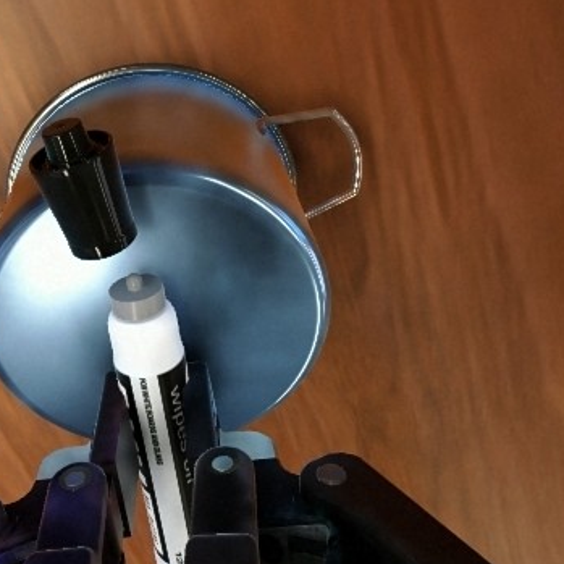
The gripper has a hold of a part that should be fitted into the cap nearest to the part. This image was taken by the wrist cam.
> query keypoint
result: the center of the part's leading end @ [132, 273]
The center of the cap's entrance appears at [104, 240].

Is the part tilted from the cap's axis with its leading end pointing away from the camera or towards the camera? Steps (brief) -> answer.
Leading end at [132, 273]
50 mm back along its center line: [165, 440]
If it were straight, that would be at [188, 423]
The difference has a component of 8.6 px towards the camera
At about 2.82 px/mm, that's 8.6 / 2.82 = 3.0 mm
Its back end leans asin(3.0 / 50) = 3° that way, so its leading end points away from the camera
=> away
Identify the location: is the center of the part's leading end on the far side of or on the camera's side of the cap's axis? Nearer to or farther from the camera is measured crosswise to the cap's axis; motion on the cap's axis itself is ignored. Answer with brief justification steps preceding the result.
Leading end at [132, 273], cap at [104, 240]
Gap along the axis ≈ 11.7 mm
Pushed straight in, it lands at [117, 231]
Its miss has a component of 3.8 px away from the camera
Scale that way ≈ 2.16 px/mm
Offset = 3.8 / 2.16 = 1.8 mm
=> far side
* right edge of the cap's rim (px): [134, 229]
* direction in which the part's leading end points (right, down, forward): [-0.17, -0.90, -0.40]
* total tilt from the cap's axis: 9°
